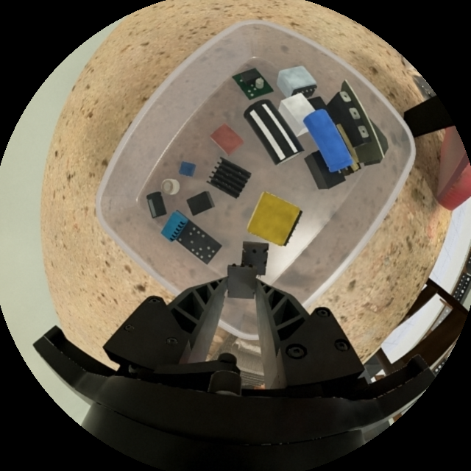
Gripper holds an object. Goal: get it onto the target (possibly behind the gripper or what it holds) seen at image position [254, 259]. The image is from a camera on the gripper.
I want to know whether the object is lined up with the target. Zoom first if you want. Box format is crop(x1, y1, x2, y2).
crop(200, 210, 300, 310)
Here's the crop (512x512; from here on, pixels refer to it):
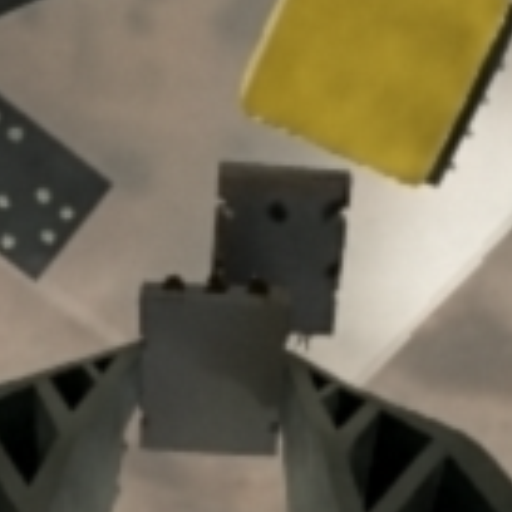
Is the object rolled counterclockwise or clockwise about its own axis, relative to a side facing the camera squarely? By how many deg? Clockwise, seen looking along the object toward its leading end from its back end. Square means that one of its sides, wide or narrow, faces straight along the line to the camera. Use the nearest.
2° counterclockwise
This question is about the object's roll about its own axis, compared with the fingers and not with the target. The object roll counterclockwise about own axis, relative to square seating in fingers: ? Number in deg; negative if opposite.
+1
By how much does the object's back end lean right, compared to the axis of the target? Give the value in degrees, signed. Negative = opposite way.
+1
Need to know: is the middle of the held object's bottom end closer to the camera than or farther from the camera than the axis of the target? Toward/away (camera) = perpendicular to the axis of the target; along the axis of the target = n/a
Farther
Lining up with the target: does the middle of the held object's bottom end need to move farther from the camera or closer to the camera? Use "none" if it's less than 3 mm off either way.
Closer
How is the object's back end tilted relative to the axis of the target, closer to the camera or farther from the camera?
Farther
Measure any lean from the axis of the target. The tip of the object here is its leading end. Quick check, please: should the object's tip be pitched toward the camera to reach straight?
No
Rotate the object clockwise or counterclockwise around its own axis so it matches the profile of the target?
Clockwise
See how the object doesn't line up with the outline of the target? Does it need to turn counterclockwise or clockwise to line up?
clockwise
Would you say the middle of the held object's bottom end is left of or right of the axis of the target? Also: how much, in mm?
8 mm left
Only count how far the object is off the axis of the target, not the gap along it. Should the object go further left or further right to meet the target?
right
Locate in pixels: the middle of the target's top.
[277, 256]
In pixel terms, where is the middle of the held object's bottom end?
[213, 363]
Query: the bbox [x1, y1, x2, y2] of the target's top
[205, 167, 354, 338]
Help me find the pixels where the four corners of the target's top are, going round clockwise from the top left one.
[217, 167], [354, 178], [333, 338], [205, 328]
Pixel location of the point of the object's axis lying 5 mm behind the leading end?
[211, 383]
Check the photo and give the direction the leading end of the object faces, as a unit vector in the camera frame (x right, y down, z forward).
[0.09, -0.32, 0.94]
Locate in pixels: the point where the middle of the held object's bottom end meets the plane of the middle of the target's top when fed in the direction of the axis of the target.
[219, 321]
